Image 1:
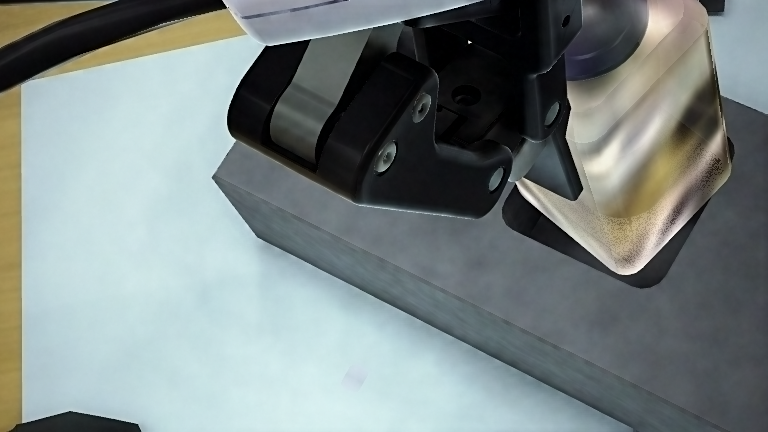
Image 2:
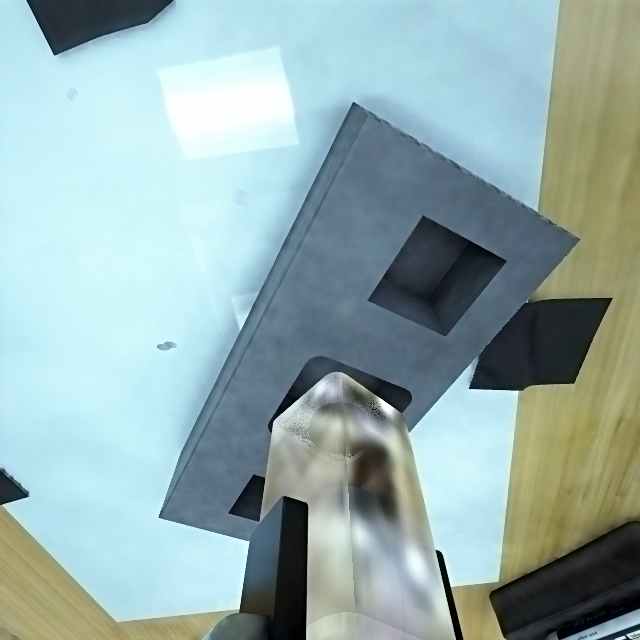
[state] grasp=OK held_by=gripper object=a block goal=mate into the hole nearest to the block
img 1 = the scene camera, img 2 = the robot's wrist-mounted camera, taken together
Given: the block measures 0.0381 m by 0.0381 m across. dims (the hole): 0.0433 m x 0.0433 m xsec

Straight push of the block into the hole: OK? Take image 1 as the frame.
Not yet. Turn the block 14 deg counterclockwise, as seen from its tail end. Then push it straight in.

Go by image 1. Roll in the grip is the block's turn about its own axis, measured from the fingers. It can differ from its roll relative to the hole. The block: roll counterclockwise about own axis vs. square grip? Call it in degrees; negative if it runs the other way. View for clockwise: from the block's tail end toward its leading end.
-12
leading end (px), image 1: [623, 177]
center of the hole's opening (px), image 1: [617, 181]
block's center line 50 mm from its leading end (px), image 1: [596, 80]
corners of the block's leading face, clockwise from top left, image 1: [619, 74], [740, 167], [628, 285], [509, 186]
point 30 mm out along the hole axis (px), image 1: [598, 124]
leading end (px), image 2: [338, 421]
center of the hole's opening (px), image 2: [338, 413]
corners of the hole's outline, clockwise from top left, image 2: [313, 351], [418, 394], [359, 464], [263, 431]
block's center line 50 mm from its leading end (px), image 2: [344, 558]
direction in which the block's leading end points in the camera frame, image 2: [0.01, -0.54, 0.84]
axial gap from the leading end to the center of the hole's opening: 2.1 mm
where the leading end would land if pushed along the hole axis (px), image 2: [338, 416]
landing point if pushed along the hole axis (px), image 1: [624, 181]
